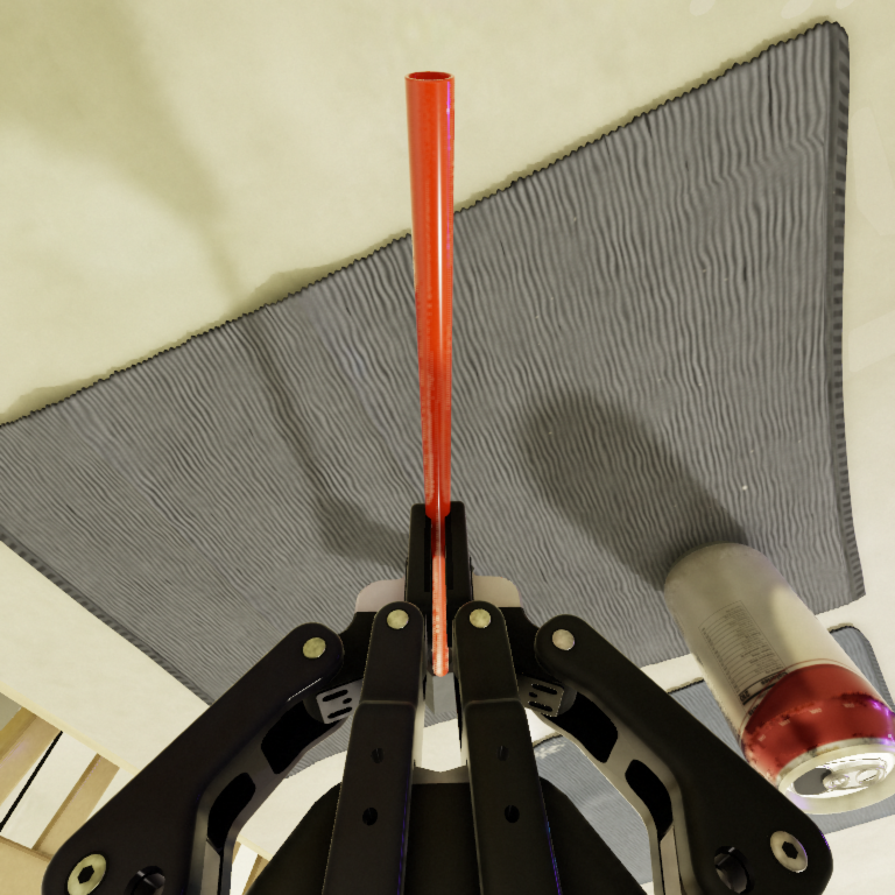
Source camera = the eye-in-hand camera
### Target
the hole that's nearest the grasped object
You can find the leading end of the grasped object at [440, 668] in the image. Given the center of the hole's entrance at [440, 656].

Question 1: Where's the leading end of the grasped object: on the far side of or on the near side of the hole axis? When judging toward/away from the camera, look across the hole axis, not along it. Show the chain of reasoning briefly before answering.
Leading end at [440, 668], hole at [440, 656]
Gap along the axis ≈ 3.4 mm
Pushed straight in, it lands at [440, 672]
Its miss has a component of 16.8 px to the near side
Scale that way ≈ 1.83 px/mm
Offset = 16.8 / 1.83 = 9.2 mm
=> Near side

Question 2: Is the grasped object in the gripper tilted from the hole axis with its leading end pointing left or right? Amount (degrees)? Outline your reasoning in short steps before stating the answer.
Leading end at [440, 668]
50 mm back along its center line: [439, 622]
If it were straight, that would be at [438, 595]
The difference has a component of 0.7 px right
At about 2.41 px/mm, that's 0.7 / 2.41 = 0.3 mm
Its rear end leans asin(0.3 / 50) = 0° that way
=> 0°

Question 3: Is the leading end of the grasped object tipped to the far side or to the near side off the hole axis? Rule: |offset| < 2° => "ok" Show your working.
If it were straight, the grasped object would be seen about 35° from end-on
It's seen about 20° from end-on
Its rear end leans 35 - 20 = 15° to the near side, so its leading end points to the far side
=> Far side
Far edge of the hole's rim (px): [440, 644]
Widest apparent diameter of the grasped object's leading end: 16 px
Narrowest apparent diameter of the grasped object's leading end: 15 px
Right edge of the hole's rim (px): [453, 655]
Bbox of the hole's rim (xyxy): [427, 645, 453, 667]
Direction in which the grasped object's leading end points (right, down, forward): [0.00, 0.70, 0.72]
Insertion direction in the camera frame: [0.01, 0.86, 0.52]
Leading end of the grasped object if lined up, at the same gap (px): [440, 651]
